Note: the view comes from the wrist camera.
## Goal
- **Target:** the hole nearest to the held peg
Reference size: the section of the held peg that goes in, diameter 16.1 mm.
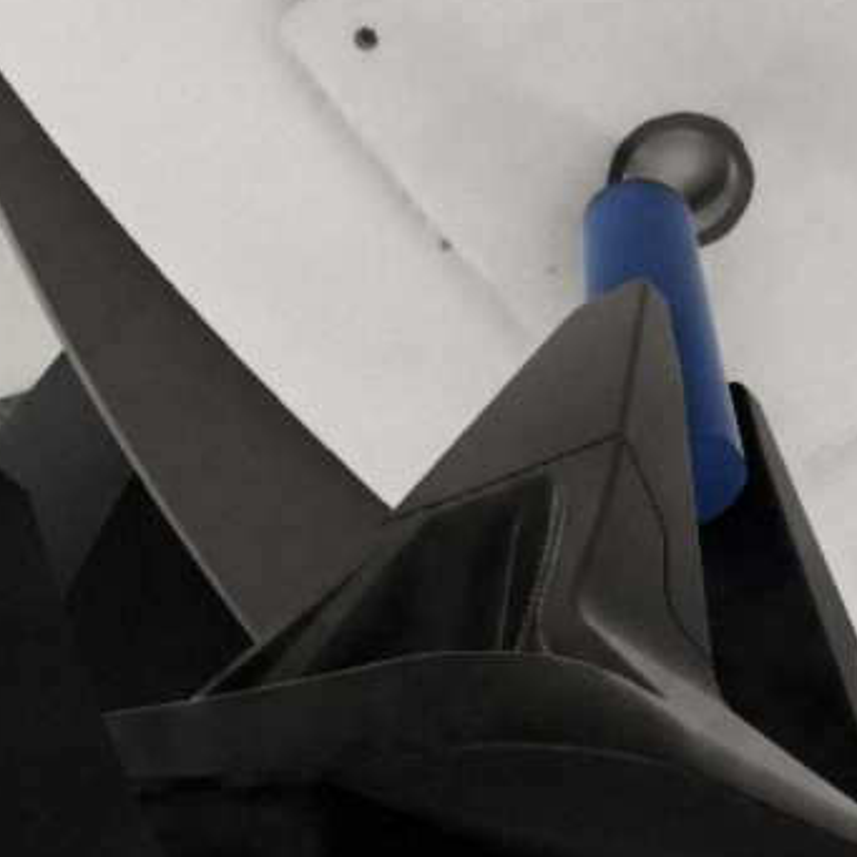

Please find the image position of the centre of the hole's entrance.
[680, 184]
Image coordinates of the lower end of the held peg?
[636, 224]
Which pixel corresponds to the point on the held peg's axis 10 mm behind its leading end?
[641, 264]
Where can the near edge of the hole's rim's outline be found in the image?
[668, 130]
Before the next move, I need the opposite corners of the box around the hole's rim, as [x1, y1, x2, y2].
[623, 129, 737, 237]
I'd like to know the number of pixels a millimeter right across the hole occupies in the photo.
6.8
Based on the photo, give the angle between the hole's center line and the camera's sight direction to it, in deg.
21
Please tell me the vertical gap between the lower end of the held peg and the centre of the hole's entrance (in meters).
0.0061
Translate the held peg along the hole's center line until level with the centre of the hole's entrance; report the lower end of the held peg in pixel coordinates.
[633, 209]
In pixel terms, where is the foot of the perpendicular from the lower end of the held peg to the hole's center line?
[685, 199]
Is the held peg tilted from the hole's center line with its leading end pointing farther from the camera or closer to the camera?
closer
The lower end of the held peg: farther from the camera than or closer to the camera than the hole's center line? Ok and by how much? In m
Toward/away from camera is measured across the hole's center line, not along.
0.0021 m farther
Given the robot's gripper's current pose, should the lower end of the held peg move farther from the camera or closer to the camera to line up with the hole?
closer
